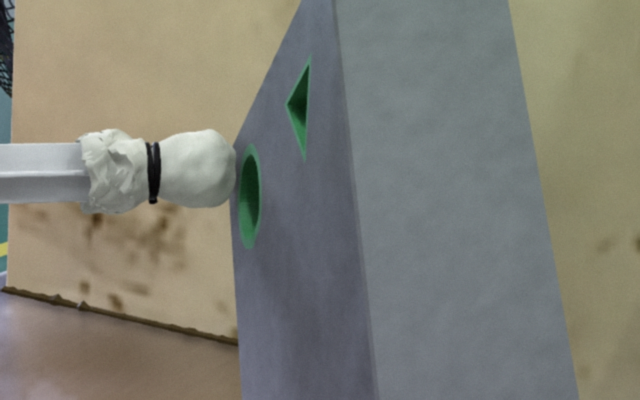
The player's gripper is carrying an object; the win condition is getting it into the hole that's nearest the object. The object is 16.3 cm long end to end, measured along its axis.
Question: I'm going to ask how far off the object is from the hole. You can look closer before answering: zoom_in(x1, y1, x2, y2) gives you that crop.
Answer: zoom_in(0, 30, 370, 400)
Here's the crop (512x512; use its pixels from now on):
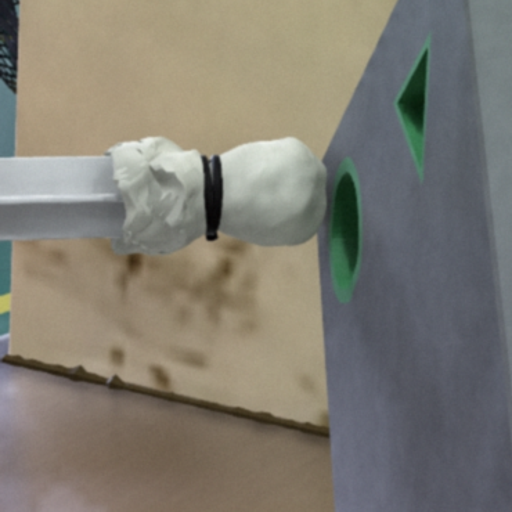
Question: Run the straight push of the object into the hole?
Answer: No. Swing the object's back end 3.0° up in the image, pivoting on its leading end. Shift the object 0.0066 m down in the image and 0.0098 m toward the camera. Then push it straight in.
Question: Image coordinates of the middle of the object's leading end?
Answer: [324, 193]
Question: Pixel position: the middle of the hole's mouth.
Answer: [345, 232]
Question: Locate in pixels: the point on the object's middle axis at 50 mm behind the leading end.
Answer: [30, 200]
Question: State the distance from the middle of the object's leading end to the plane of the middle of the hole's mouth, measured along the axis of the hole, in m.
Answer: 0.0016 m
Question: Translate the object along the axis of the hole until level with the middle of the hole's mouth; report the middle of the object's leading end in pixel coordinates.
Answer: [333, 193]
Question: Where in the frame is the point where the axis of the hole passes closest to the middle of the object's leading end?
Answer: [336, 232]
